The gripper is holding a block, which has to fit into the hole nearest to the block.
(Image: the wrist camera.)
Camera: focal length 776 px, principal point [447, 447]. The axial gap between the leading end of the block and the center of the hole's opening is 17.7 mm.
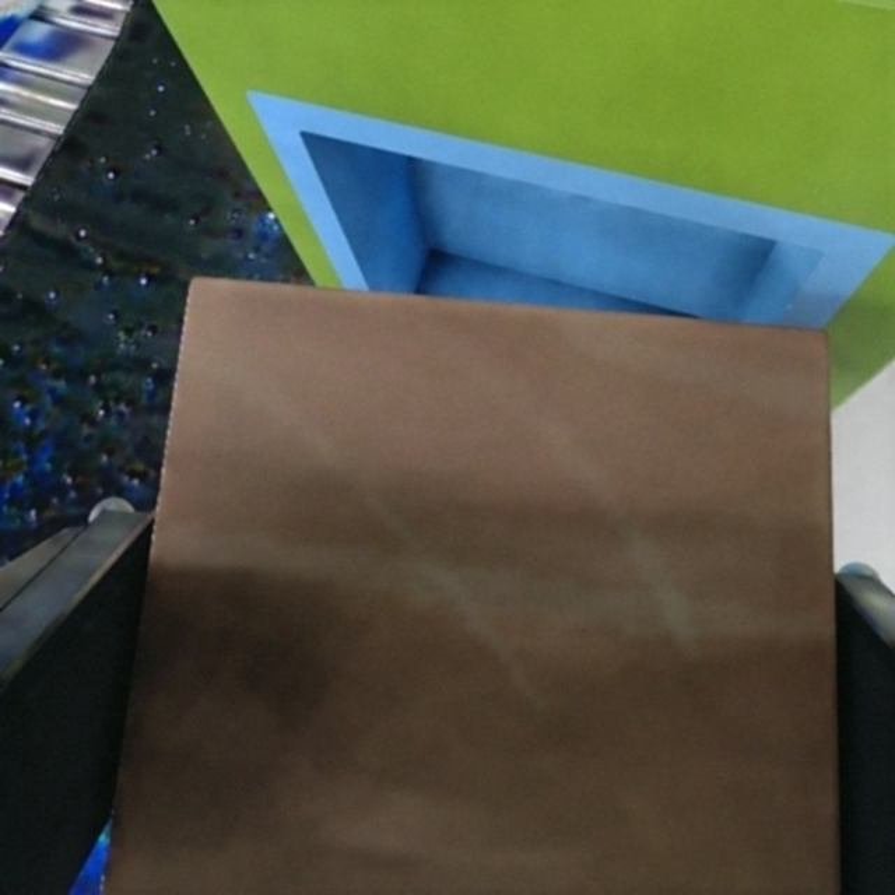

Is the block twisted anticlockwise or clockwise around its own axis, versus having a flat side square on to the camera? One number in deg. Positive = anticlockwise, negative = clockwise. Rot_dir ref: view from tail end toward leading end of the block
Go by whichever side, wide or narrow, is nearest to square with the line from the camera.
-4
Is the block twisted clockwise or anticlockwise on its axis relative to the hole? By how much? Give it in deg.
9° clockwise
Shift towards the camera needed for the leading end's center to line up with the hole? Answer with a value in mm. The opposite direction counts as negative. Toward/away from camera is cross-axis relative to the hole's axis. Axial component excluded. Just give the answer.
-12.1
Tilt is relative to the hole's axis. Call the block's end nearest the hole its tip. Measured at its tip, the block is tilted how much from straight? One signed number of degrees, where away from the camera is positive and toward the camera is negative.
-2°
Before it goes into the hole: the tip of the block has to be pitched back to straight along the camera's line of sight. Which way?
Away from the lens
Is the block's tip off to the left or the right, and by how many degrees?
The left, 15°
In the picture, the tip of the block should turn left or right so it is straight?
right
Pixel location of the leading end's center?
[485, 389]
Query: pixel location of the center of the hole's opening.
[542, 312]
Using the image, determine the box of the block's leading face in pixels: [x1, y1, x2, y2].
[189, 272, 832, 451]
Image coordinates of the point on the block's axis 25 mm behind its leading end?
[471, 593]
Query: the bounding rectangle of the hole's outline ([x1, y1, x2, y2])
[297, 129, 827, 431]
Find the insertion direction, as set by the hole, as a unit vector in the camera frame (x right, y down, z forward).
[0.32, -0.92, 0.22]
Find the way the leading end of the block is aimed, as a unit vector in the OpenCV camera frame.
[0.07, -0.98, 0.19]
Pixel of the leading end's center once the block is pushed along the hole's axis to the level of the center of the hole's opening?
[528, 266]
